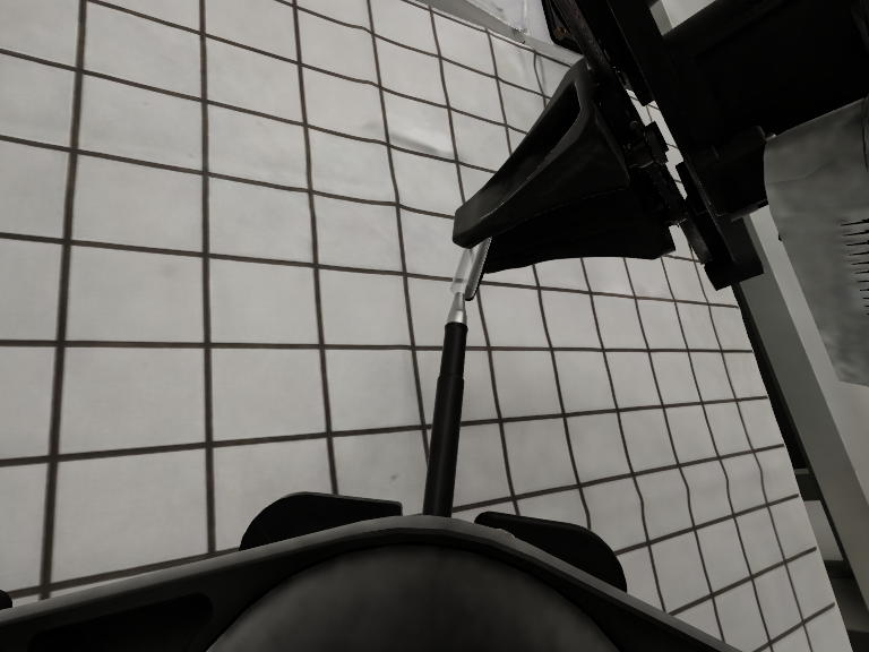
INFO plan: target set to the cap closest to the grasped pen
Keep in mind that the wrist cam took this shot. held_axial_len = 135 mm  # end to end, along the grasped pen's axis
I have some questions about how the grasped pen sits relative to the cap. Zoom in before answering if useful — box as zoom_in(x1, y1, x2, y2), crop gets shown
zoom_in(380, 240, 500, 360)
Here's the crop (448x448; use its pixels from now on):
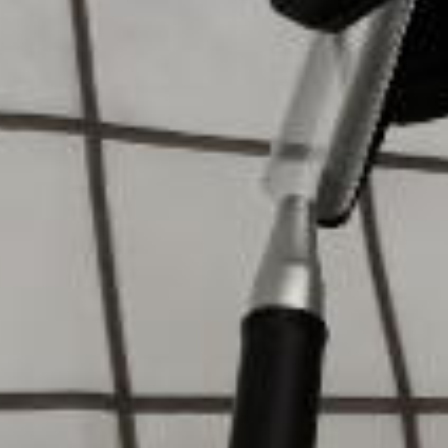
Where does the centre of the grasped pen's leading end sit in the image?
[297, 202]
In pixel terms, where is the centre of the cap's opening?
[305, 191]
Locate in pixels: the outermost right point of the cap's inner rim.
[347, 204]
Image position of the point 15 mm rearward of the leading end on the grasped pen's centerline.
[284, 325]
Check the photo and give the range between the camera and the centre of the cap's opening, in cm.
20.0 cm
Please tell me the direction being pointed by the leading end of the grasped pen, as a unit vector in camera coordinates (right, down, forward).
[0.11, -0.83, 0.54]
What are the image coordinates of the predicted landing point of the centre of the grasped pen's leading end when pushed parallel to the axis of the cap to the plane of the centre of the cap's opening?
[307, 171]
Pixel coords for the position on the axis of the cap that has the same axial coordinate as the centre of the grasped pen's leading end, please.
[295, 222]
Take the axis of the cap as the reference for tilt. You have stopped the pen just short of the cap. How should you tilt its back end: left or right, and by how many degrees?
Left, 10°
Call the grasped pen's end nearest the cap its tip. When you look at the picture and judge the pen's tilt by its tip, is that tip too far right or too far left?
The tip is too far left.
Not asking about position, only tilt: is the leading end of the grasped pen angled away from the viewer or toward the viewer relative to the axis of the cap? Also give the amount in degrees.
3 degrees away
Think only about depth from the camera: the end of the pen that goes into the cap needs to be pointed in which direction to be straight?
Toward the camera
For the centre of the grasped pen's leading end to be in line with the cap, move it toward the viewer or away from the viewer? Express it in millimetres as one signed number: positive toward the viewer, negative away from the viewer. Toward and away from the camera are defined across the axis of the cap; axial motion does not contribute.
-3.4
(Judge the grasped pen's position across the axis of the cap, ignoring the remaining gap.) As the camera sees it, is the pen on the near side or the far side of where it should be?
the near side
